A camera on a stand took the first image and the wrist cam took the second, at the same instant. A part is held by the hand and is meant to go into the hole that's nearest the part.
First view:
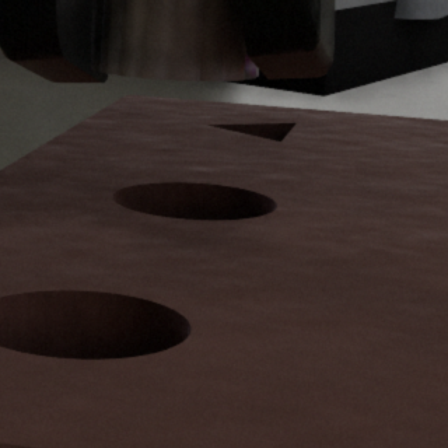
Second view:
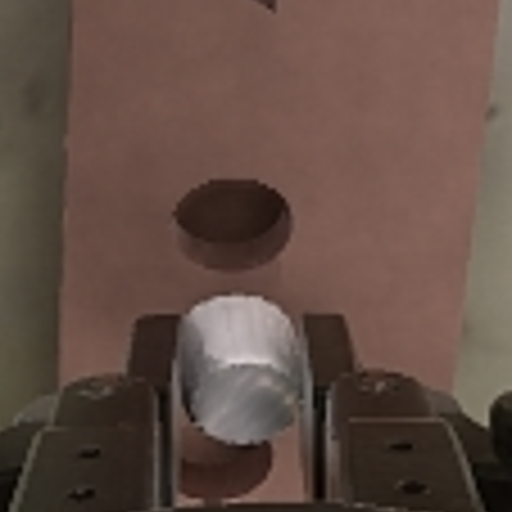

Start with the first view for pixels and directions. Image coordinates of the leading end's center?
(173, 71)
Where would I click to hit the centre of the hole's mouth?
(194, 200)
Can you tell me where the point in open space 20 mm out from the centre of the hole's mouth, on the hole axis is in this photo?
(200, 32)
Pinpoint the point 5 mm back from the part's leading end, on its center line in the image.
(174, 23)
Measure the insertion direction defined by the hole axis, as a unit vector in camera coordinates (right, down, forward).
[-0.04, 0.91, 0.41]
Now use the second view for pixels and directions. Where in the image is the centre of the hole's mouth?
(232, 226)
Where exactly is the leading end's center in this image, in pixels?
(234, 341)
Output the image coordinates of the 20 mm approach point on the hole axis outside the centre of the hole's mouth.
(244, 289)
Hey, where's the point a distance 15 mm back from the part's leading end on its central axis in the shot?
(243, 398)
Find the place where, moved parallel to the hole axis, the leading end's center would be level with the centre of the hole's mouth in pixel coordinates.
(225, 283)
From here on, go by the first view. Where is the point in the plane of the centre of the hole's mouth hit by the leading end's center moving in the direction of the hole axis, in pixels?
(168, 222)
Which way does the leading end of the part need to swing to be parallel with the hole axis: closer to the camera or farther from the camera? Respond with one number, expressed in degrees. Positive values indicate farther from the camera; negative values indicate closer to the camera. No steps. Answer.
2
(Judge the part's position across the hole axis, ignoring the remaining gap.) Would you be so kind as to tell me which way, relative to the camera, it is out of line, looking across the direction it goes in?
Toward the camera
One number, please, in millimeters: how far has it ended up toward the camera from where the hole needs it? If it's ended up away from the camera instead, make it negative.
+10 mm
